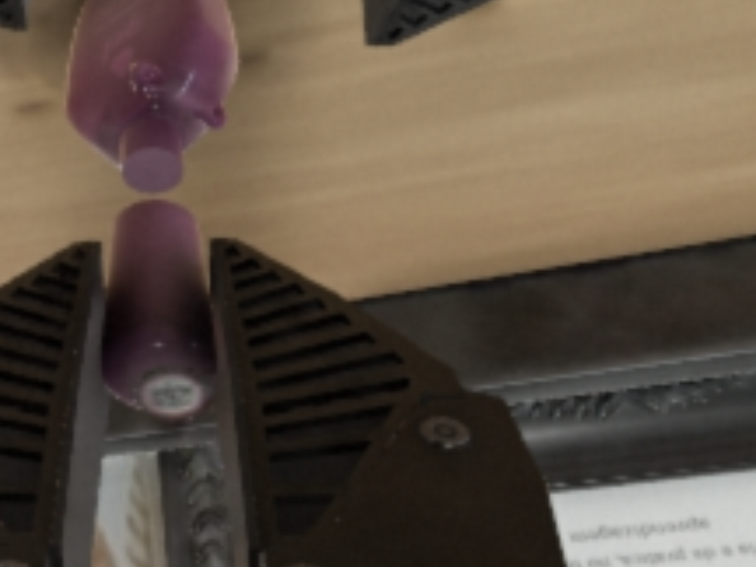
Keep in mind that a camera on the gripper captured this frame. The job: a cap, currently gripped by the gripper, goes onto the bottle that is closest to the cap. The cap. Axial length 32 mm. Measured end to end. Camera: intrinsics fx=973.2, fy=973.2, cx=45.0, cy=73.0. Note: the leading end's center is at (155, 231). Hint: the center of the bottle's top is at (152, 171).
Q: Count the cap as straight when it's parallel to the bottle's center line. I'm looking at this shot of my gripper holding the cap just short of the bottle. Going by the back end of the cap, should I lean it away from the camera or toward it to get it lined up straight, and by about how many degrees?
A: Away from the camera, 4°
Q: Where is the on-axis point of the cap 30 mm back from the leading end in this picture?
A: (158, 369)
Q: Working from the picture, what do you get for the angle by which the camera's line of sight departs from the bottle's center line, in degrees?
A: 42°
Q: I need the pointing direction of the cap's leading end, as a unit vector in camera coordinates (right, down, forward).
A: [0.08, -0.53, 0.84]
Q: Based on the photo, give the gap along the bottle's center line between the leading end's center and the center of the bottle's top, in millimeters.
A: 15 mm
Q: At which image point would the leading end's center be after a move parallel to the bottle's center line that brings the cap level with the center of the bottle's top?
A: (153, 172)
